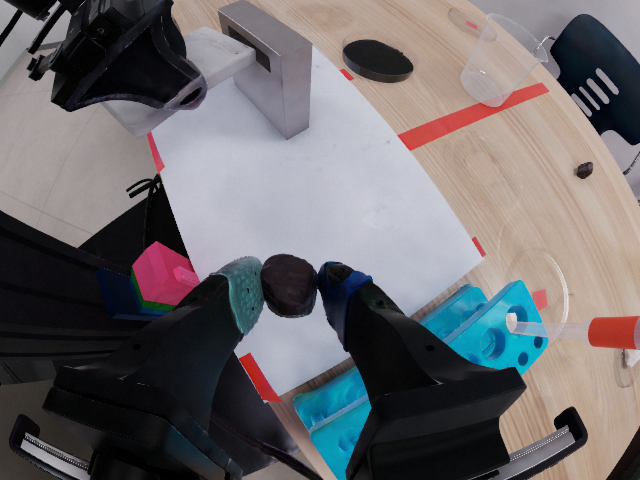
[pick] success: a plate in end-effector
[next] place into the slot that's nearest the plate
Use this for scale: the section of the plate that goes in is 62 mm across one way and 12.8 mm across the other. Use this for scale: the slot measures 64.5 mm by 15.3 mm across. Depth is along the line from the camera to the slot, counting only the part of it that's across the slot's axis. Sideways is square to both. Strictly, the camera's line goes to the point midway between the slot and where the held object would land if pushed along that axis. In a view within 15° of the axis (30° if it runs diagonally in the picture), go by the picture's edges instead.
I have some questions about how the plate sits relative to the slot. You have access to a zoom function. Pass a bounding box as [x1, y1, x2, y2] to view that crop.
[40, 0, 310, 270]
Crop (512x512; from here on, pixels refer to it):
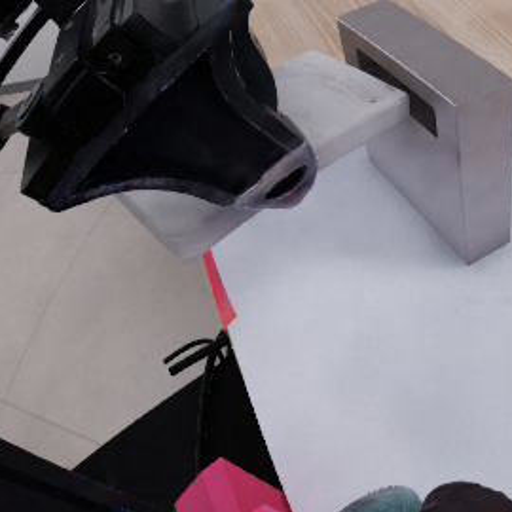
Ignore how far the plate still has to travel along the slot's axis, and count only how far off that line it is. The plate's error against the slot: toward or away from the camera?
Away
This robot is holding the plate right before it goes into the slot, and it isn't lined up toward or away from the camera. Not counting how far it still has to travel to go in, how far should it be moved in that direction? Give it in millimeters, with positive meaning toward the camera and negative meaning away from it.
+10.4 mm
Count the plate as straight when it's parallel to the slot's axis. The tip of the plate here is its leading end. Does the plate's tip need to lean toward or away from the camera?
It needs to lean toward the camera.
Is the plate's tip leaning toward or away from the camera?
It's leaning away from the camera.
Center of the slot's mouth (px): [393, 88]
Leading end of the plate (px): [360, 80]
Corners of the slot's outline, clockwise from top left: [355, 46], [434, 108], [438, 139], [361, 73]
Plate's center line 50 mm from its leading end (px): [258, 134]
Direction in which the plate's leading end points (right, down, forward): [0.60, -0.70, 0.39]
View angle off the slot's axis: 70°
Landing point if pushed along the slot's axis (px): [377, 72]
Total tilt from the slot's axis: 17°
